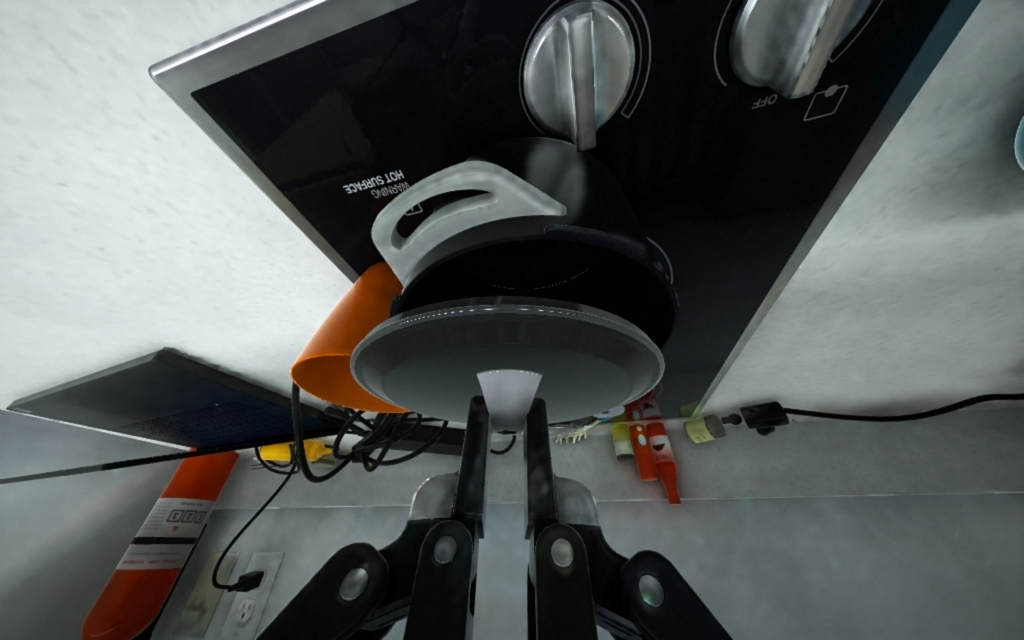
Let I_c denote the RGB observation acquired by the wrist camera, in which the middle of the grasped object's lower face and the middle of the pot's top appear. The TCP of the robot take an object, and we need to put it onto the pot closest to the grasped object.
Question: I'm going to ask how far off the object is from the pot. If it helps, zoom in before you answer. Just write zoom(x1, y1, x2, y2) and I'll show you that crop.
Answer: zoom(210, 0, 790, 580)
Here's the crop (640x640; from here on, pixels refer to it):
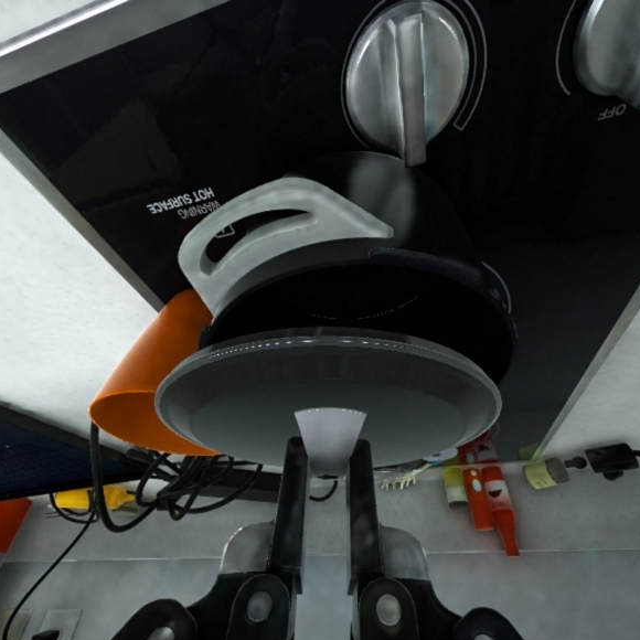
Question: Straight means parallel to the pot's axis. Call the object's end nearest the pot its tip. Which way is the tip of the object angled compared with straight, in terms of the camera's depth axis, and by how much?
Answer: Toward the camera, 5°
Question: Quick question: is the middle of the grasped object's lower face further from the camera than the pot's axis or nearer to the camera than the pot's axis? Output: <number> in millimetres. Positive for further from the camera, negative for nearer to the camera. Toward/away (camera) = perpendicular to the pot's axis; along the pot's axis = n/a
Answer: 0
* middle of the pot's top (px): [356, 380]
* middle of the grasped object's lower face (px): [329, 416]
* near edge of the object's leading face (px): [318, 326]
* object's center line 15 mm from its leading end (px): [328, 458]
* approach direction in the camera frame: [0.01, -0.80, 0.60]
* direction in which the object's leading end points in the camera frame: [0.00, -0.85, 0.53]
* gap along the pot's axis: 15 mm
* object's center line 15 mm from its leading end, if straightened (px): [328, 457]
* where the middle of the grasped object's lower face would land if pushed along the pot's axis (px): [329, 381]
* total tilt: 5°
